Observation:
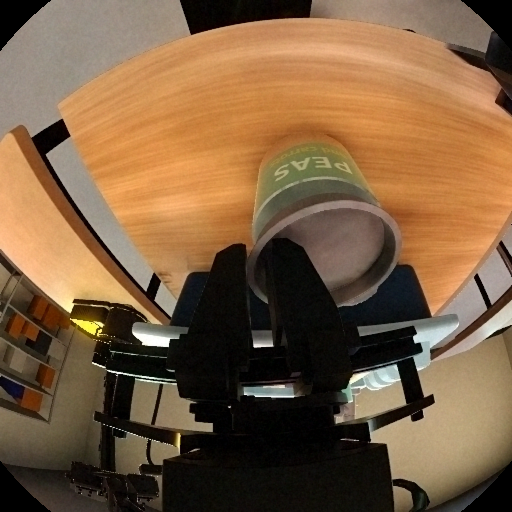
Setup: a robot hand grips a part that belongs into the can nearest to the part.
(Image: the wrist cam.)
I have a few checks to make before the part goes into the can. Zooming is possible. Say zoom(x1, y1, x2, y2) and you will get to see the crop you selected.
zoom(210, 130, 430, 350)
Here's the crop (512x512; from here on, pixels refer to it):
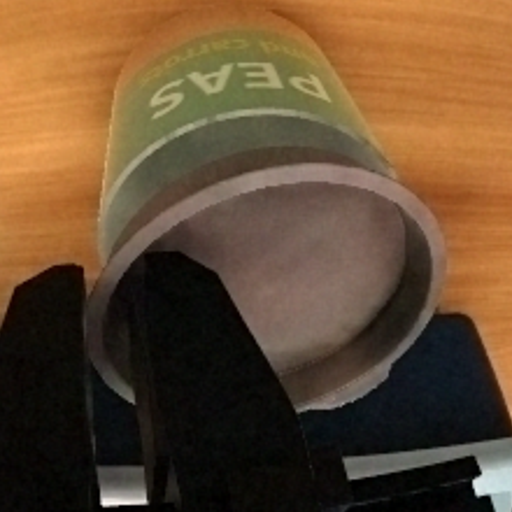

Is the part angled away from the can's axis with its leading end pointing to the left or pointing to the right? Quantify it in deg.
7.0 degrees left
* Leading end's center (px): [262, 284]
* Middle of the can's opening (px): [255, 247]
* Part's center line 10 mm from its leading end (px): [275, 325]
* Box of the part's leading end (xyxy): [103, 145, 405, 376]
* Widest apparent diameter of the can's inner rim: 300 px
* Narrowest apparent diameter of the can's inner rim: 220 px
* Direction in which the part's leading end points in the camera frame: [-0.04, -0.72, 0.69]
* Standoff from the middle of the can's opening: 10 mm
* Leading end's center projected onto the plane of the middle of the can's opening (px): [256, 248]
